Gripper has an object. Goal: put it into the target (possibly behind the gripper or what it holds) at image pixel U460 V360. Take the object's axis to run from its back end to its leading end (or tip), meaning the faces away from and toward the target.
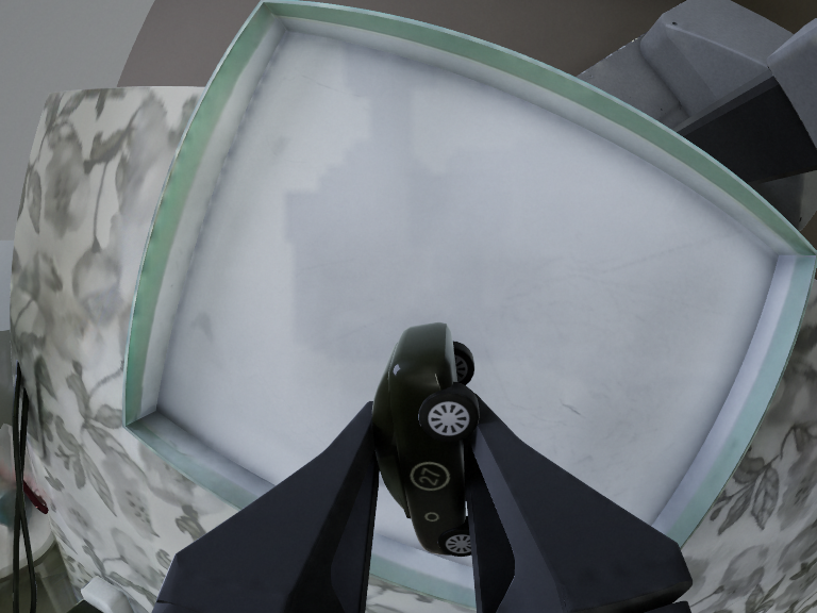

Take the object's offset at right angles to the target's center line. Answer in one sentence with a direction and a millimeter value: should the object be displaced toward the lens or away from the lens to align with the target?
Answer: It should be displaced 15 mm toward the lens.

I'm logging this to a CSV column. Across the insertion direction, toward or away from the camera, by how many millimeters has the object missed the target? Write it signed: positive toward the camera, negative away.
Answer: -15

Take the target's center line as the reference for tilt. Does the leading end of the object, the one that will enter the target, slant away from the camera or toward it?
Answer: toward

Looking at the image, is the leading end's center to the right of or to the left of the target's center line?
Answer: left

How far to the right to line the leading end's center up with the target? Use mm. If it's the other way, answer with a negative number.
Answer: 4

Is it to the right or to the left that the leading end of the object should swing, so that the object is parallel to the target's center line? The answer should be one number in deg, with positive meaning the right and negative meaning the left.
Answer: 0

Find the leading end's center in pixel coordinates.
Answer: (447, 423)

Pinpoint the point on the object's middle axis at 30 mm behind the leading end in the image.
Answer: (444, 487)

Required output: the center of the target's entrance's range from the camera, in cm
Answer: 14.4 cm

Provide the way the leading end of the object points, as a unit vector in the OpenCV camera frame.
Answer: [0.11, -0.29, 0.95]

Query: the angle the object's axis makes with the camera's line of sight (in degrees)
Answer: 34 degrees

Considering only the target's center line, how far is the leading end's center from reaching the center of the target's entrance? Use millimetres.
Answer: Hard to tell from nearly end-on: about 22 to 38 mm. A look from the side would help.

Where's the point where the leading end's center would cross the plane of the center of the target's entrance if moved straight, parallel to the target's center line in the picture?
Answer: (449, 398)

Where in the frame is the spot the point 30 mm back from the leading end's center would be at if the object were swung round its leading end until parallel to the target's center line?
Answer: (444, 470)

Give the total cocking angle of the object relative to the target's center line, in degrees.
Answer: 11 degrees
